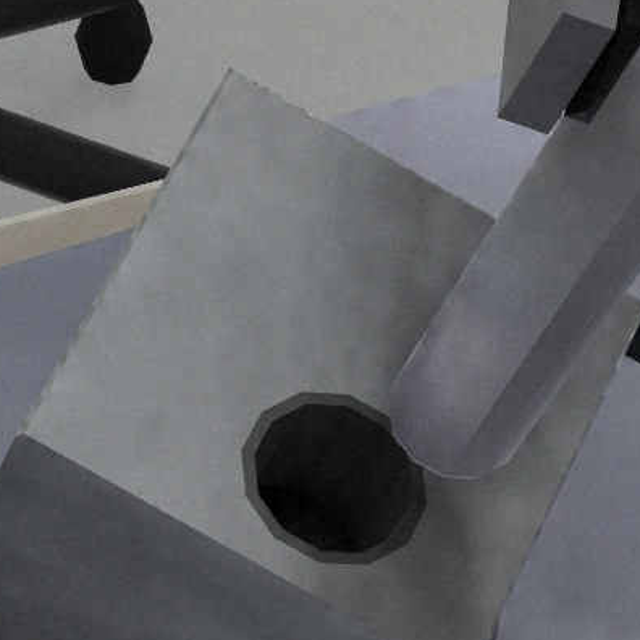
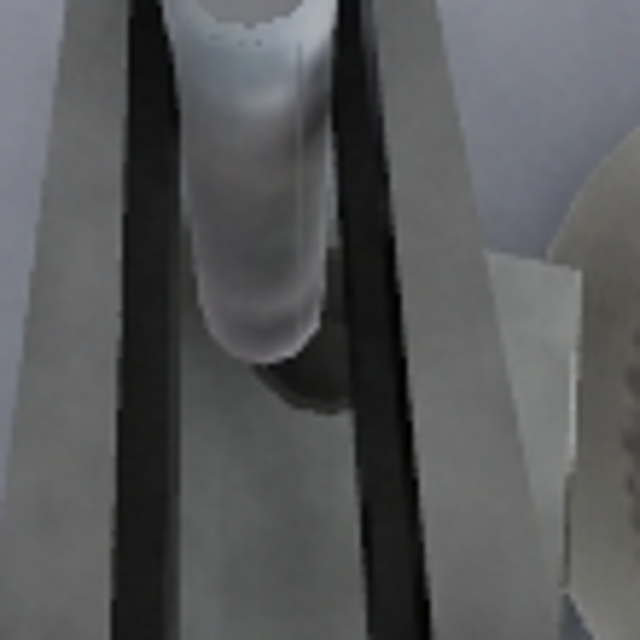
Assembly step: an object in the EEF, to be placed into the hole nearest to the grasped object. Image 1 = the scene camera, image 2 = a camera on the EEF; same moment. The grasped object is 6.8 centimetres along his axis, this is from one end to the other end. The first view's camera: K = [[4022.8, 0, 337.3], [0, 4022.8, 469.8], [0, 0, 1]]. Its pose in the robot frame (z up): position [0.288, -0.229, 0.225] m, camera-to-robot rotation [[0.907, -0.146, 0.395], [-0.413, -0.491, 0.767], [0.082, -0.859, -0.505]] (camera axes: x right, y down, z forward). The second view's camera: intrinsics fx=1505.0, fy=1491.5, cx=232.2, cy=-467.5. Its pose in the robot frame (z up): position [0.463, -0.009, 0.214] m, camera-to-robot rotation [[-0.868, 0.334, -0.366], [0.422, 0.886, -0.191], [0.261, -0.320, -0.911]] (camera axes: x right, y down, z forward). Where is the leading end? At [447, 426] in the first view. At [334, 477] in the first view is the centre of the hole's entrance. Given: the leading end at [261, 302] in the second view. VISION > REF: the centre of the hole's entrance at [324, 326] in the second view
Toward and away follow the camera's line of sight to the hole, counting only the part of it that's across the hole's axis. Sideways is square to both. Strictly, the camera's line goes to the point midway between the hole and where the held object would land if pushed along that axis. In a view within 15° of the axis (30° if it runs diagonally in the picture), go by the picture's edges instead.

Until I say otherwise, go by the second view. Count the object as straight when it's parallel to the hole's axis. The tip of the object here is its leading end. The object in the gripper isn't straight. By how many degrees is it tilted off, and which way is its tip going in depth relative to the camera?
5°, tip away from the camera
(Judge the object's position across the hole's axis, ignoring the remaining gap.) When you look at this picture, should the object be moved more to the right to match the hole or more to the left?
right
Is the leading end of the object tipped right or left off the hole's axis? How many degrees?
0°
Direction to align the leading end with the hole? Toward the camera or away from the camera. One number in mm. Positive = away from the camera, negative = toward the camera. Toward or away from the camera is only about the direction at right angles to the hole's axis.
2
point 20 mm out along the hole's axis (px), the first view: [406, 371]
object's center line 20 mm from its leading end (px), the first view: [532, 298]
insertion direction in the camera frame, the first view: [-0.30, 0.44, 0.85]
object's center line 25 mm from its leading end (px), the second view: [258, 206]
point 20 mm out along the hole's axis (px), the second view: [329, 240]
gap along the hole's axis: 11 mm
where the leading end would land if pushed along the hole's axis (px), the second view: [262, 346]
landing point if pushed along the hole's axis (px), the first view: [408, 482]
